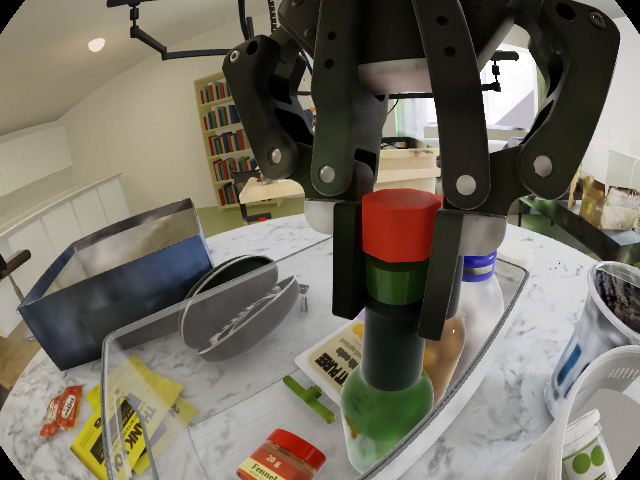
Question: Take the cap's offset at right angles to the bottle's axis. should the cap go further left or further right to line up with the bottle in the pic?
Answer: further left

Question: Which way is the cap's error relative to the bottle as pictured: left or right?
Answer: Right

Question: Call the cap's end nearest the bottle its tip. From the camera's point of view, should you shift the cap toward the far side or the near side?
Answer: The near side
